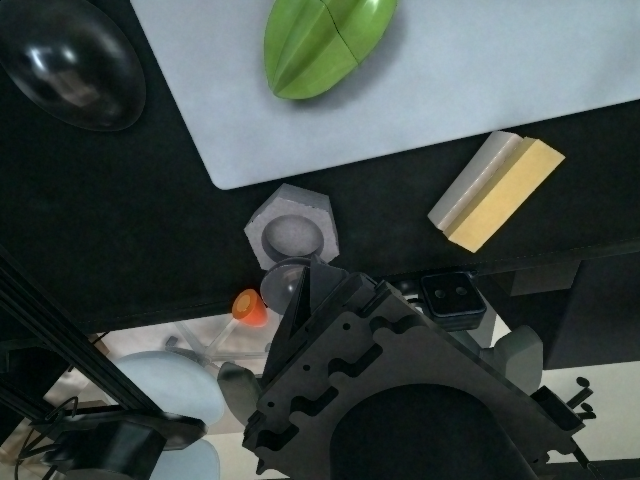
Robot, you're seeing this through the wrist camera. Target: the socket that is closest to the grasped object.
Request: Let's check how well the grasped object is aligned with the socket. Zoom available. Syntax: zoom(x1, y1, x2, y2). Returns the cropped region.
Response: zoom(230, 180, 370, 320)
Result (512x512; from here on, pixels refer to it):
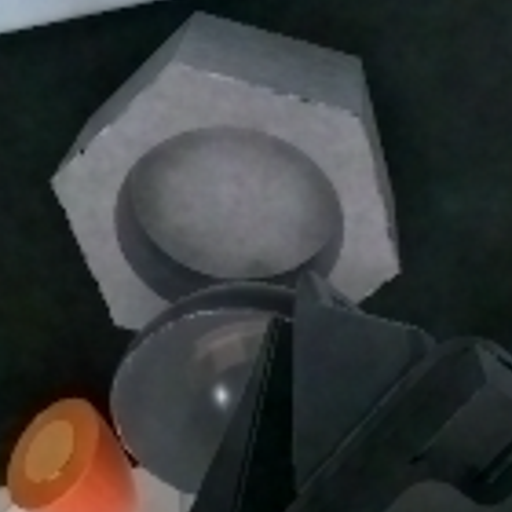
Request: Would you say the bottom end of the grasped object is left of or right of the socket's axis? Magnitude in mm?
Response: 10.0 mm right
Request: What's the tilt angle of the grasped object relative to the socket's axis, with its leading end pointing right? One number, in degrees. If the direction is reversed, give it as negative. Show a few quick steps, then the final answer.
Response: Leading end at (258, 329)
10 mm back along its center line: (254, 359)
If it were straight, that would be at (254, 358)
The difference has a component of 0.1 px left
At about 4.88 px/mm, that's 0.1 / 4.88 = 0.0 mm
Its back end leans asin(0.0 / 10) = 0° that way
Final answer: 0
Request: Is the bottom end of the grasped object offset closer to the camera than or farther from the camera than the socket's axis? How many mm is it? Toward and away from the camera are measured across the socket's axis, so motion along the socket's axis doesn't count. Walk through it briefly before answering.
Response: Leading end at (258, 329), socket at (229, 228)
Gap along the axis ≈ 7.8 mm
Pushed straight in, it lands at (261, 307)
Its miss has a component of 71.6 px farther from the camera
Scale that way ≈ 3.83 px/mm
Offset = 71.6 / 3.83 = 18.7 mm
Final answer: 18.7 mm farther
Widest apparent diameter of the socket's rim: 230 px
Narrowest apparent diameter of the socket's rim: 191 px
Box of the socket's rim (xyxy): [114, 126, 343, 319]
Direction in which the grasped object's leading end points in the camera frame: [0.03, -0.53, 0.85]
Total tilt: 2°
